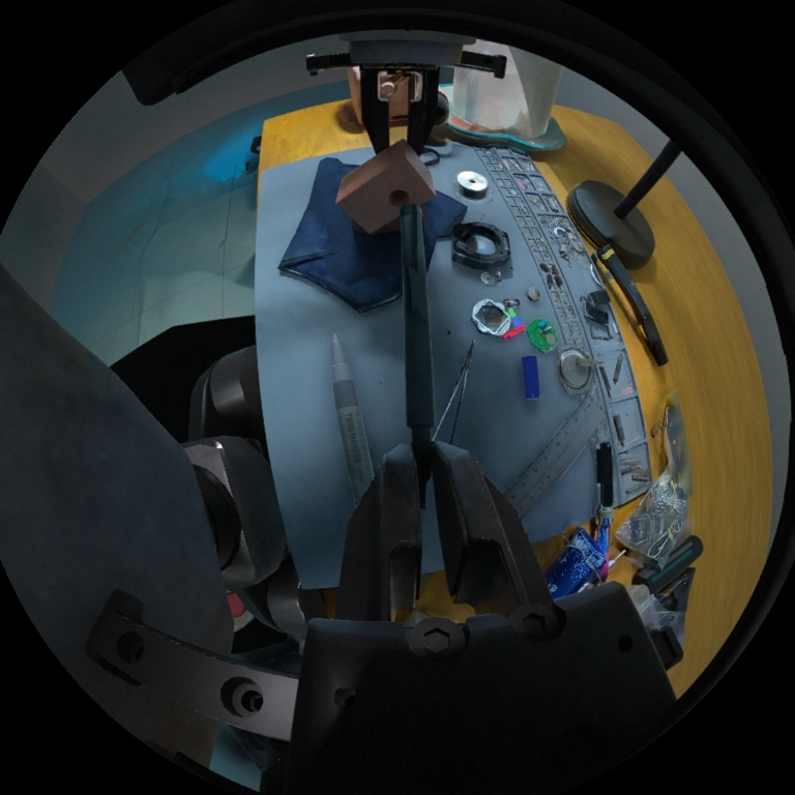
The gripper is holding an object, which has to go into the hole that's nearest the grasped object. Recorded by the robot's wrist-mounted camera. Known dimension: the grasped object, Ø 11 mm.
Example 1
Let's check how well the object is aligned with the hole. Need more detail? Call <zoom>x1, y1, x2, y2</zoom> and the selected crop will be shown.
<zoom>350, 160, 460, 270</zoom>
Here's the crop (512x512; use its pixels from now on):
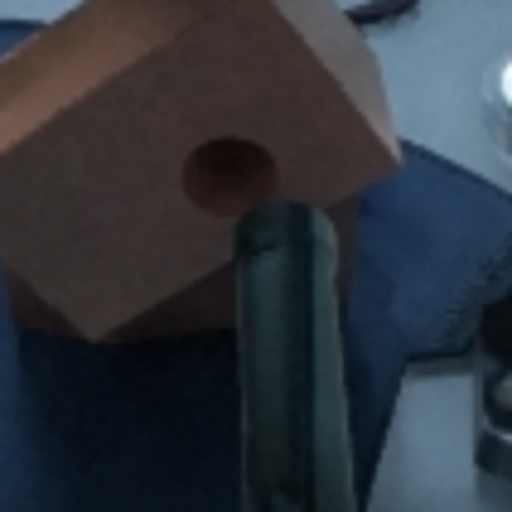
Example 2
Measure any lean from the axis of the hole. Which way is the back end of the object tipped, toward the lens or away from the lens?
Away from the lens
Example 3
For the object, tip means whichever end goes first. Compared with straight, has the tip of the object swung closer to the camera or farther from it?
closer
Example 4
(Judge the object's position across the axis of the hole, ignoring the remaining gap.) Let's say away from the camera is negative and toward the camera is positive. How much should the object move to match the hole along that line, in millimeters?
-3.2 mm
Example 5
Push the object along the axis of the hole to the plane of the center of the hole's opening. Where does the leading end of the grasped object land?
(275, 153)
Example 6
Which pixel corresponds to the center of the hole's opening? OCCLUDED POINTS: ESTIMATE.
(230, 178)
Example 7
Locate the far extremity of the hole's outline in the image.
(233, 218)
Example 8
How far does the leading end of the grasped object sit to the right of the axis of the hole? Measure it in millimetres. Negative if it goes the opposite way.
5.4
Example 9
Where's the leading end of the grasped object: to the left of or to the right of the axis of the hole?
right
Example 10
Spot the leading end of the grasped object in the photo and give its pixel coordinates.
(282, 231)
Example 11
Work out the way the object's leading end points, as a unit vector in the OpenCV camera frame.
[-0.02, -0.97, 0.23]
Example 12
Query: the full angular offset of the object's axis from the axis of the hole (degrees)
8 degrees
